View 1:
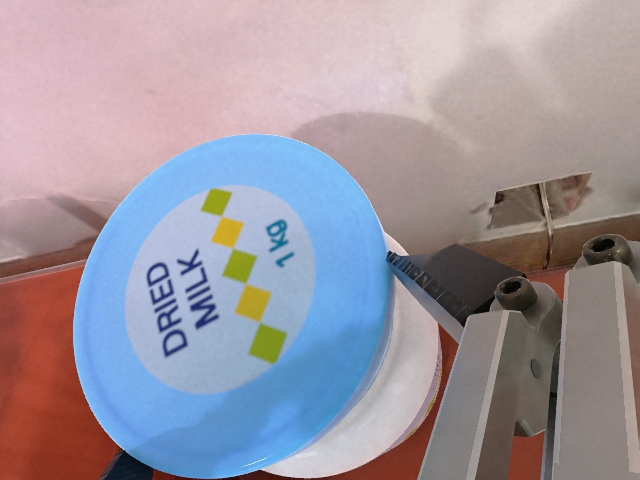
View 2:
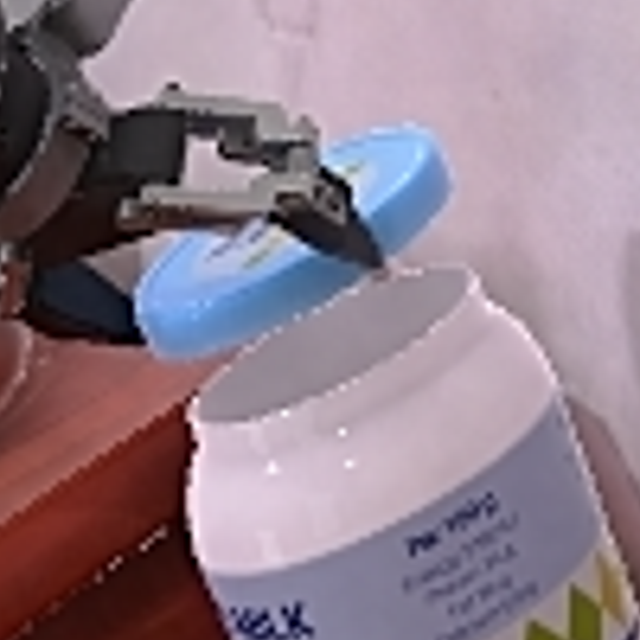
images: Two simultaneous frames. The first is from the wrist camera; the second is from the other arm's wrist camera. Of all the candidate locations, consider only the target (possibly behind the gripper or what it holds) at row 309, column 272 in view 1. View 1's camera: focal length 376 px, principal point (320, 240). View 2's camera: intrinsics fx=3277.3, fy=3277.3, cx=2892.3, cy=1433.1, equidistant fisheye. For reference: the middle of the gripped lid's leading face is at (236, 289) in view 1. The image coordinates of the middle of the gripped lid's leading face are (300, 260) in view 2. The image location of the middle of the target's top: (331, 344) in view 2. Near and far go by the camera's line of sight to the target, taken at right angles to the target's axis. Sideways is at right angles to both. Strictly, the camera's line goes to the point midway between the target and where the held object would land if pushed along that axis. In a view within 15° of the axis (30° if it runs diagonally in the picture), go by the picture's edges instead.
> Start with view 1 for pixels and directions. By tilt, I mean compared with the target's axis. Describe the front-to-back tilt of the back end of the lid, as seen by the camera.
Leaning toward the camera
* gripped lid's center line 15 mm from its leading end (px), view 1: (215, 280)
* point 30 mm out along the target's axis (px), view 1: (240, 290)
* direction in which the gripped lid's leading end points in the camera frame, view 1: [0.28, 0.34, 0.90]
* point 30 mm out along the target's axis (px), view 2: (303, 264)
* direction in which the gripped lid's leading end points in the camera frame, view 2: [-0.01, 0.66, 0.75]
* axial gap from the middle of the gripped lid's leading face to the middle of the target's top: 31.8 mm
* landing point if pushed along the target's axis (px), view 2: (329, 344)
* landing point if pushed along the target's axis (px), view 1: (271, 310)
